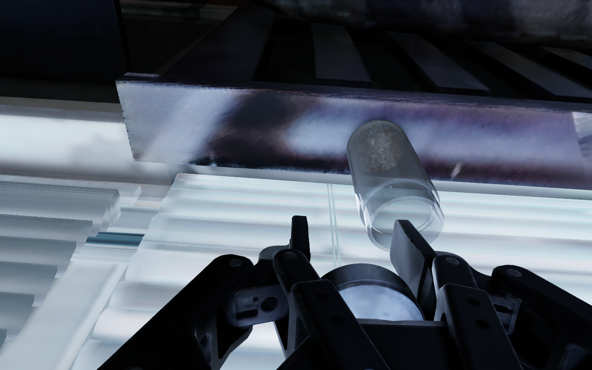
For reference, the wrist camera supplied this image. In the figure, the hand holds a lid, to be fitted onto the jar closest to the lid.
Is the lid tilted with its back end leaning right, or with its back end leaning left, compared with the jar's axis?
Right

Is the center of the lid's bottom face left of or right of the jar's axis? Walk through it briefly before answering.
Leading end at (358, 314), jar at (405, 226)
Gap along the axis ≈ 50.3 mm
Pushed straight on, it lands at (346, 228)
Its miss has a component of 58.0 px left
Scale that way ≈ 2.0 px/mm
Offset = 58.0 / 2.0 = 29.0 mm
So: Left

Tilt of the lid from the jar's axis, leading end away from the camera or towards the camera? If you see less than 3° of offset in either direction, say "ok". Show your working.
If it were straight, the lid would be seen about 55° from end-on
It's seen about 36° from end-on
Its back end leans 55 - 36 = 19° towards the camera, so its leading end points away from the camera
So: Away
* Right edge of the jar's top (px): (444, 218)
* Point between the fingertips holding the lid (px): (348, 237)
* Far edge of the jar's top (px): (410, 252)
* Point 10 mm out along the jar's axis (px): (410, 240)
